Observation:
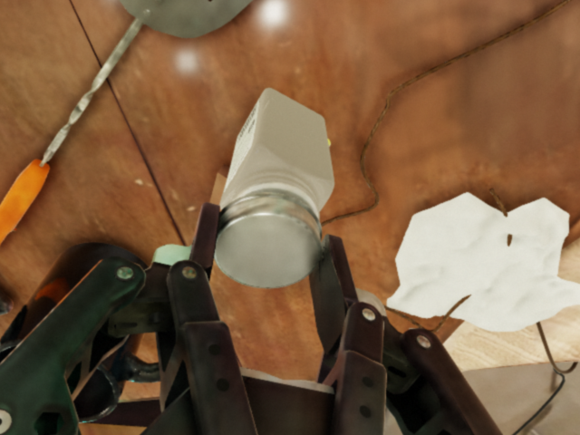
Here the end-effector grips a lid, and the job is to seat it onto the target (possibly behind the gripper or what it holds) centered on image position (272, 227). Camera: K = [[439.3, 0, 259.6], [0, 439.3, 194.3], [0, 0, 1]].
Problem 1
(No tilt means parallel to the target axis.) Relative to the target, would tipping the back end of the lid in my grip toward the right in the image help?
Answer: No
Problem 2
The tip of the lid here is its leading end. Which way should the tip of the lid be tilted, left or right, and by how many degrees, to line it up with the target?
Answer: Right, 3 degrees
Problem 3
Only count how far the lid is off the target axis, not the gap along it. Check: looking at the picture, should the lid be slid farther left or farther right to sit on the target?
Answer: Farther right
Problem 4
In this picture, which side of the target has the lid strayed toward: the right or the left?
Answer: It has strayed toward the left.
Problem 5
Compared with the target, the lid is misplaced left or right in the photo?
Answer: Left
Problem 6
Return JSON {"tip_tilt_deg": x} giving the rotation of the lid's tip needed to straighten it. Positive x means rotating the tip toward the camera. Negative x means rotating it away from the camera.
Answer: {"tip_tilt_deg": -6}
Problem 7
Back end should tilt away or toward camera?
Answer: toward
